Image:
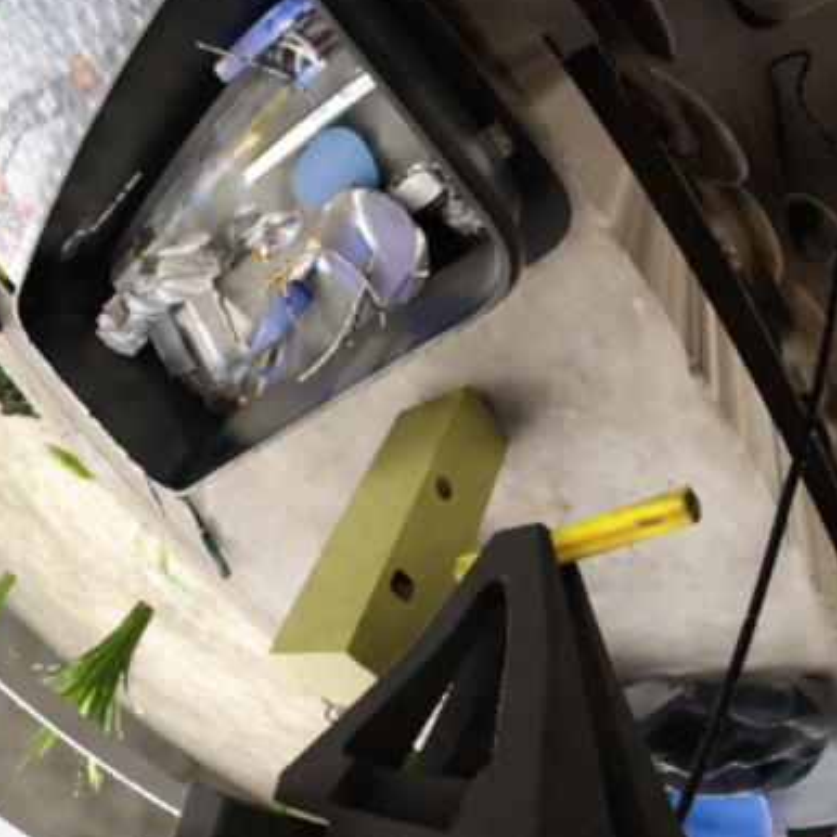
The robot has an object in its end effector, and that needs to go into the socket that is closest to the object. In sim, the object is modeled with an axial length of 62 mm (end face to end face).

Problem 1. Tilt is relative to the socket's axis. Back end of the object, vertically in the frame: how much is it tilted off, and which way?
4°, up
